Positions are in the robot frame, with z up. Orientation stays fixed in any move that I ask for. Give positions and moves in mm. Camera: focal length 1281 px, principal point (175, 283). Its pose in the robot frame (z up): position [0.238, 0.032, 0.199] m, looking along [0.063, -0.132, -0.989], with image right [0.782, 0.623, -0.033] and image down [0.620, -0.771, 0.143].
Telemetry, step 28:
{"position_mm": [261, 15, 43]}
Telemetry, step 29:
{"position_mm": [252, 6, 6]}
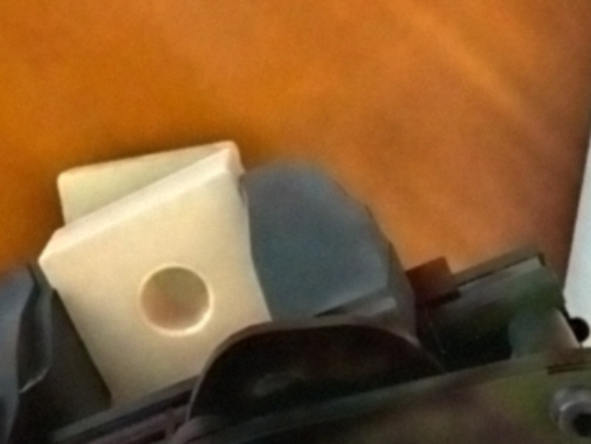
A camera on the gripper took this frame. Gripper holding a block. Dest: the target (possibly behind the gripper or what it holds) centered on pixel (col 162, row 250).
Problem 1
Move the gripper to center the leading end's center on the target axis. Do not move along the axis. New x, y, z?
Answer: [248, 6, 6]
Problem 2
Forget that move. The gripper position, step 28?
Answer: [261, 15, 43]
